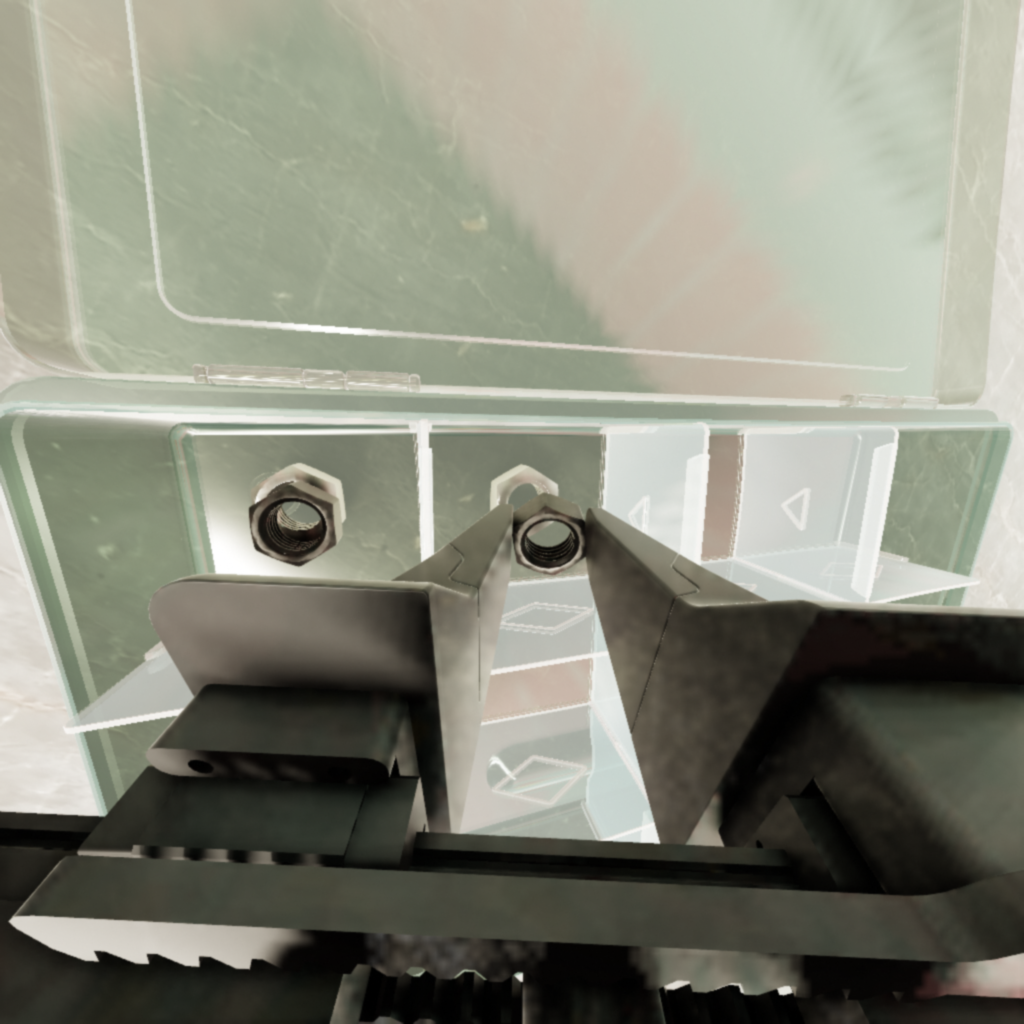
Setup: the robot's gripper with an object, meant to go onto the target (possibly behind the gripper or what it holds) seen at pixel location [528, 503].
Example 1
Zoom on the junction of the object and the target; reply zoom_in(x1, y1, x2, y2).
zoom_in(460, 410, 620, 570)
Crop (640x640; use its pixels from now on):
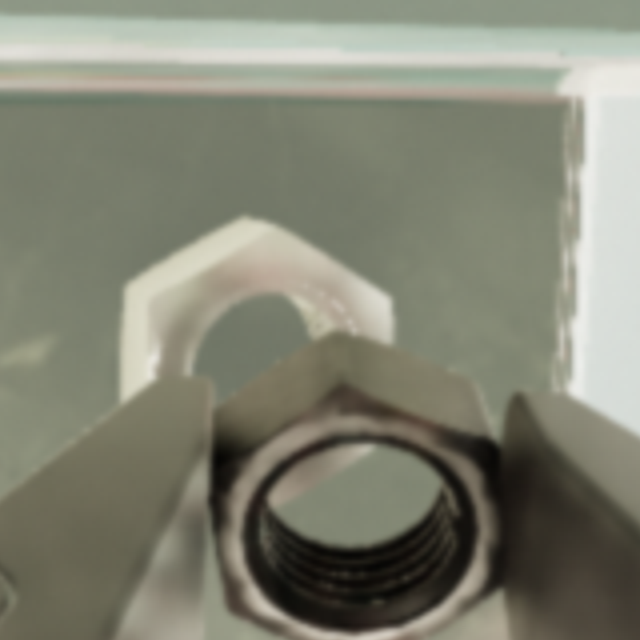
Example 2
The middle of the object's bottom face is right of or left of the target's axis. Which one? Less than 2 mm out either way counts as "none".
none
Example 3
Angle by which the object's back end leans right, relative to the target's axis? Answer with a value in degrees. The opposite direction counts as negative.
-16
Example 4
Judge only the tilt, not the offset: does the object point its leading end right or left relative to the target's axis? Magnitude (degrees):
16° right
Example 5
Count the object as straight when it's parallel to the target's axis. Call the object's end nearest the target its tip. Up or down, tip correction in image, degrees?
Down 14°
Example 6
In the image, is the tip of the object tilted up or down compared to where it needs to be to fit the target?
up
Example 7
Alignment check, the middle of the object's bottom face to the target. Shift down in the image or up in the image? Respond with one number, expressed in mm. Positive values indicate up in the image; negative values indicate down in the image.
3.5
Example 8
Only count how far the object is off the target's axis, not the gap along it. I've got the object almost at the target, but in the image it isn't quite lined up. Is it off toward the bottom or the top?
bottom
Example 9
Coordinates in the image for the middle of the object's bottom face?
(349, 460)
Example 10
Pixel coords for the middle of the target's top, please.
(274, 374)
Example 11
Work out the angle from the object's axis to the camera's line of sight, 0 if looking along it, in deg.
29
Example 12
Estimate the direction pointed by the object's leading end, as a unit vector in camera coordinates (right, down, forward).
[0.02, -0.45, 0.89]
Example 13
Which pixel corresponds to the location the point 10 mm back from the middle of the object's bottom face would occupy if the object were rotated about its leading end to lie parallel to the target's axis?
(398, 493)
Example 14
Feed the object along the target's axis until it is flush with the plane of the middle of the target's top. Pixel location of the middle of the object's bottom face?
(278, 412)
